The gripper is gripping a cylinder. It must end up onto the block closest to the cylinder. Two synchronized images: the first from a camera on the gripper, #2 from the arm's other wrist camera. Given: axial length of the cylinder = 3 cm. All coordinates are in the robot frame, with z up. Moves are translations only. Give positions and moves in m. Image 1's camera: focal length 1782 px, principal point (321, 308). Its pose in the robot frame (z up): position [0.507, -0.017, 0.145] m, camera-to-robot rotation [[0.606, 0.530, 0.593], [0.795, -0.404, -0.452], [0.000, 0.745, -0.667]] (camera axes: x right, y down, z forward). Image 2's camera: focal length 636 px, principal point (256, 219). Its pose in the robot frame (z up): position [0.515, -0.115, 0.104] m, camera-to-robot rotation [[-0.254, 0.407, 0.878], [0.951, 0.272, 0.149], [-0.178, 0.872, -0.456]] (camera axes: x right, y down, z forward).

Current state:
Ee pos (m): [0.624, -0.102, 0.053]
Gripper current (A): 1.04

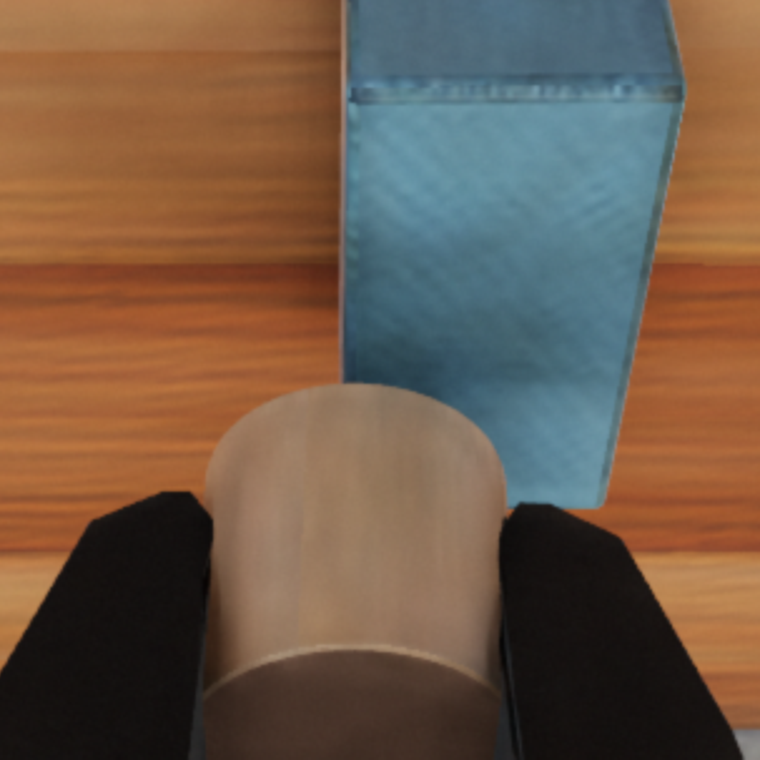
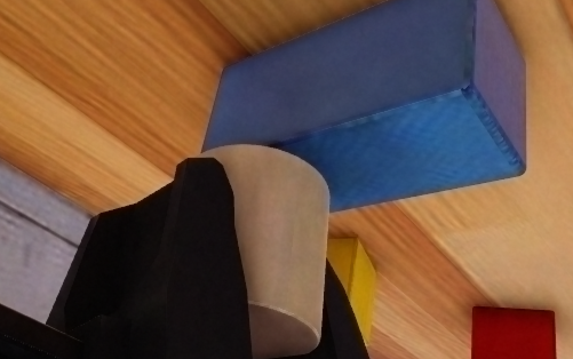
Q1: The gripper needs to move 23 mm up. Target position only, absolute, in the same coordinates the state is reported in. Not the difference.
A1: [0.624, -0.102, 0.076]
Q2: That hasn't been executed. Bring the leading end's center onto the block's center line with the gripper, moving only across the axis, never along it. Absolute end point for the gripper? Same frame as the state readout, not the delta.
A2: [0.622, -0.084, 0.053]
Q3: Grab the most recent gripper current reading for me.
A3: 1.04 A
